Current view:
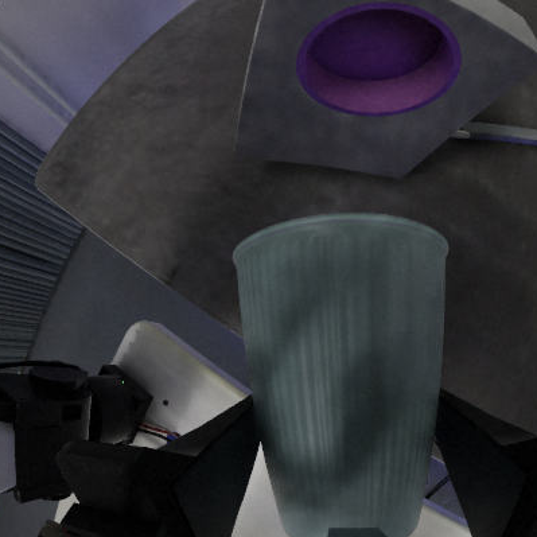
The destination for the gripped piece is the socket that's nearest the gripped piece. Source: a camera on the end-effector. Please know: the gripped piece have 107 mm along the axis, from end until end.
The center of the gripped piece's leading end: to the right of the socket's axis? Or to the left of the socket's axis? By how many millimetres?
25.9 mm left
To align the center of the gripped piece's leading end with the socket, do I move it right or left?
Right
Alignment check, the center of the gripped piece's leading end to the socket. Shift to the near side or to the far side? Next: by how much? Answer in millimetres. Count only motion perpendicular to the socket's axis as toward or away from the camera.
12.8 mm to the far side
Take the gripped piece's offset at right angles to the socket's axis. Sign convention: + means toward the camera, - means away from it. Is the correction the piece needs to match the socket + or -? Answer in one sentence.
The correction is -.
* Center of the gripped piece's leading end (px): (339, 255)
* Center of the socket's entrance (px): (379, 67)
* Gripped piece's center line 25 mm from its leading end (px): (342, 318)
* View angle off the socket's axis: 42°
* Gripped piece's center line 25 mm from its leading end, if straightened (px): (342, 318)
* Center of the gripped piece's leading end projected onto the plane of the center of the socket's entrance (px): (329, 55)
